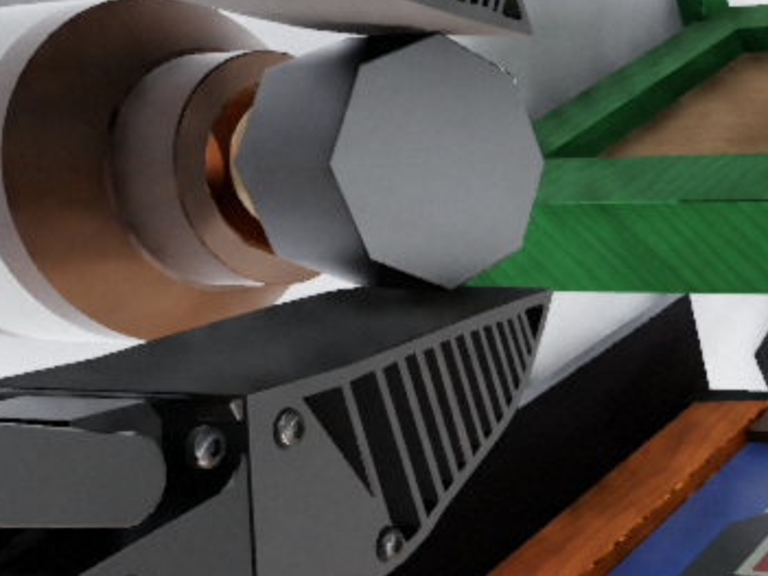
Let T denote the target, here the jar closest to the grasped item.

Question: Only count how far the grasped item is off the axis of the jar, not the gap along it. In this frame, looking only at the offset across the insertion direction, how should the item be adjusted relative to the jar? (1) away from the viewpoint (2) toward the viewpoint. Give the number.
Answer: 1
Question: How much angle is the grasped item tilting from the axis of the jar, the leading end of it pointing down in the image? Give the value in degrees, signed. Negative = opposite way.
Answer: -1
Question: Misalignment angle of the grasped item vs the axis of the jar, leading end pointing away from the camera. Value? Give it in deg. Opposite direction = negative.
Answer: 8
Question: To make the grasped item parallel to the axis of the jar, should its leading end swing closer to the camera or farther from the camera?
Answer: closer
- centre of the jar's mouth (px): [282, 168]
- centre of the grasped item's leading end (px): [297, 164]
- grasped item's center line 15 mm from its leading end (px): [371, 163]
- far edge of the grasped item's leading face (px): [364, 162]
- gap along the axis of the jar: 14.2 mm
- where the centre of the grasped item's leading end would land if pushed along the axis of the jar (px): [220, 166]
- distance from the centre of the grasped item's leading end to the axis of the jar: 10.1 mm
